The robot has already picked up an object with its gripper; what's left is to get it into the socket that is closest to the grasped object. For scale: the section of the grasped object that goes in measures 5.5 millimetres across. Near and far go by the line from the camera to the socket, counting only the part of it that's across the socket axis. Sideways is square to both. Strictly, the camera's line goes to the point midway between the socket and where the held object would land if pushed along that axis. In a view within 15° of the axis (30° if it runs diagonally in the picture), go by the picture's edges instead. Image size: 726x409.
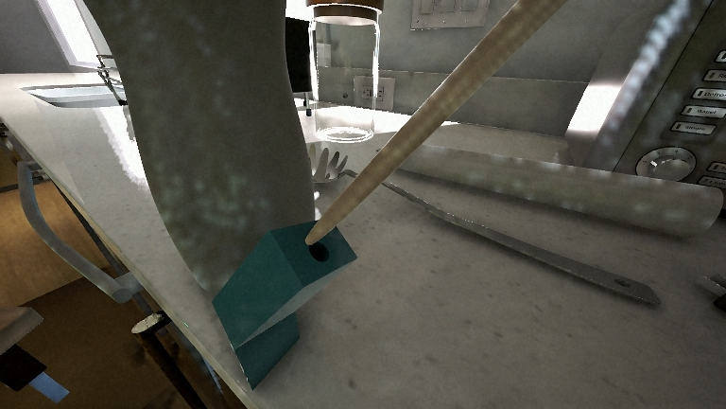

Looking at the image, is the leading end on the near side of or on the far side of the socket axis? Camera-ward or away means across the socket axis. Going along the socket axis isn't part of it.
Near side
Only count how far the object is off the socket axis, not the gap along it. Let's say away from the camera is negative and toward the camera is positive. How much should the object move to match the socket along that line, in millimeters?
-9.1 mm
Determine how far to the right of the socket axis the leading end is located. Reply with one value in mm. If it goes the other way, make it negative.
-4.4
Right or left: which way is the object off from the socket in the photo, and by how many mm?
Left, 4.4 mm
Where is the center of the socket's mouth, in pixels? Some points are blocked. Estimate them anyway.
[319, 251]
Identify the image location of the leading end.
[307, 242]
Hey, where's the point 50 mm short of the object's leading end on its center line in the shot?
[445, 100]
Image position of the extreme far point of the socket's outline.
[324, 245]
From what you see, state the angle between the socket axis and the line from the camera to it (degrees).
49.0°
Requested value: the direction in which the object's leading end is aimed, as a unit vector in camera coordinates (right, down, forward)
[-0.65, 0.63, 0.43]
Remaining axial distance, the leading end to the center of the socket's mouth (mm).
7.2 mm
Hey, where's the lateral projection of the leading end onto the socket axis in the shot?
[331, 239]
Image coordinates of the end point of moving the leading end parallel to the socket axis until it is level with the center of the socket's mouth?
[294, 256]
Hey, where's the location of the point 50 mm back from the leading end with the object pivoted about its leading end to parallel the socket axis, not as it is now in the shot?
[445, 99]
